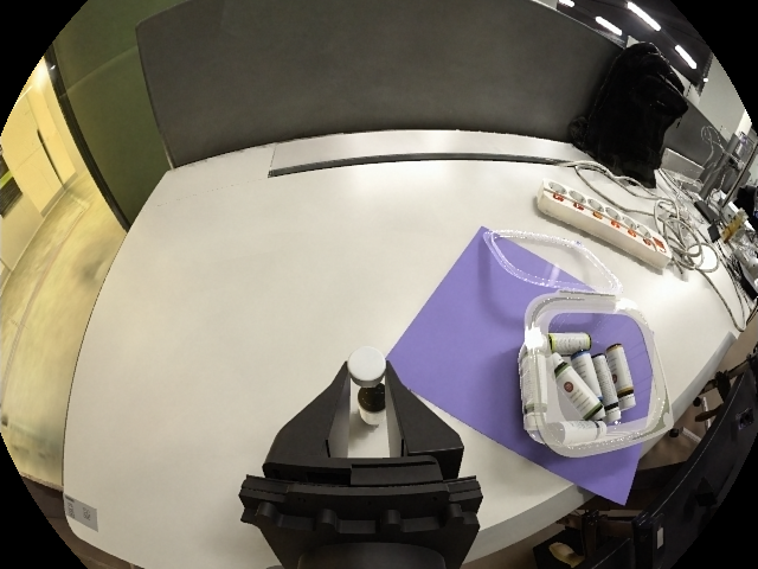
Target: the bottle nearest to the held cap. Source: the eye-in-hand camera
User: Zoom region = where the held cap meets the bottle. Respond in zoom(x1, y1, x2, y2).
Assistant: zoom(310, 320, 430, 440)
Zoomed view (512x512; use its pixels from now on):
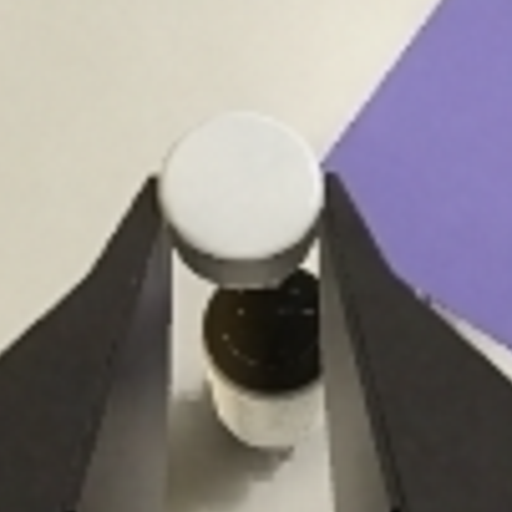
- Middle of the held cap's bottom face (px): [243, 218]
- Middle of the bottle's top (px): [272, 312]
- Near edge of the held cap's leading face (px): [245, 291]
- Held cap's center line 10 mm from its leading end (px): [241, 193]
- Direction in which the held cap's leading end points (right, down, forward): [-0.01, 0.60, 0.80]

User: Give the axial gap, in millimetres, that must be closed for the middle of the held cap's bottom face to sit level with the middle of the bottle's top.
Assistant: Hard to tell from this far: probably 26 to 46 mm. A closer look would settle it.
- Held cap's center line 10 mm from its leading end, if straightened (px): [241, 192]
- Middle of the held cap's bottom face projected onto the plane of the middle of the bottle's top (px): [247, 277]

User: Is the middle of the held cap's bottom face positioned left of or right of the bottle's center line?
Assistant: Left

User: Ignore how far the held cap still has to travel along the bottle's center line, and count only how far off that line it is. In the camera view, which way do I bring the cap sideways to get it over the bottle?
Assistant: To the right

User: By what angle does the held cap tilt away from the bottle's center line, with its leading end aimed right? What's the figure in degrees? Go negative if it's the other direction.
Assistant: 0

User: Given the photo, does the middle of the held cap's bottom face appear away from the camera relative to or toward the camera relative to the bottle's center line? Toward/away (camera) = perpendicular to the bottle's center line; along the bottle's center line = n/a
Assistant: Away

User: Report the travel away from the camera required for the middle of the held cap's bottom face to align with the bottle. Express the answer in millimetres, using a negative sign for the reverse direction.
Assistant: -6.1
